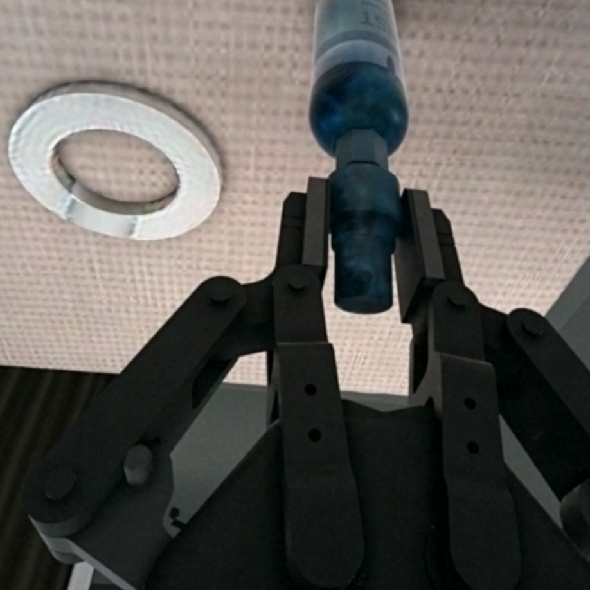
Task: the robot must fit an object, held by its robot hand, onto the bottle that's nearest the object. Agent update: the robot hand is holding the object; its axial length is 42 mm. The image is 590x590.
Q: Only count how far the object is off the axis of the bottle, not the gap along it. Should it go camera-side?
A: No.
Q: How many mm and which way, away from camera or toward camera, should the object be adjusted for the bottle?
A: 2.3 mm away from the camera.
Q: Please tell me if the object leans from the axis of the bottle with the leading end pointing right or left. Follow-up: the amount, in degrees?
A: Right, 3 degrees
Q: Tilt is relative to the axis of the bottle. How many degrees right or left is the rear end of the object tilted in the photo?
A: 3° left.
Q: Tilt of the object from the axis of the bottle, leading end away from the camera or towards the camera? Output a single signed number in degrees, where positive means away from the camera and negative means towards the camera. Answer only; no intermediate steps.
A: -12
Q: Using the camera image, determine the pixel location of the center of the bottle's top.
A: (361, 180)
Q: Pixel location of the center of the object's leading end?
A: (362, 183)
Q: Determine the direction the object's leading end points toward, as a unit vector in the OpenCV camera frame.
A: [0.06, -0.83, 0.56]
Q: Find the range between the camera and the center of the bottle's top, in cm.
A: 18.5 cm
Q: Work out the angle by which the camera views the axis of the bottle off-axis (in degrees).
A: 44 degrees
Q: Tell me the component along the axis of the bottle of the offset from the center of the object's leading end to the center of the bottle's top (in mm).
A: 3.6 mm
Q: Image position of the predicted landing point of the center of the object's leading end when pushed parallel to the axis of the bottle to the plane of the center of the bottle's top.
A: (362, 175)
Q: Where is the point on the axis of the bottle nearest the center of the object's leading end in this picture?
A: (362, 188)
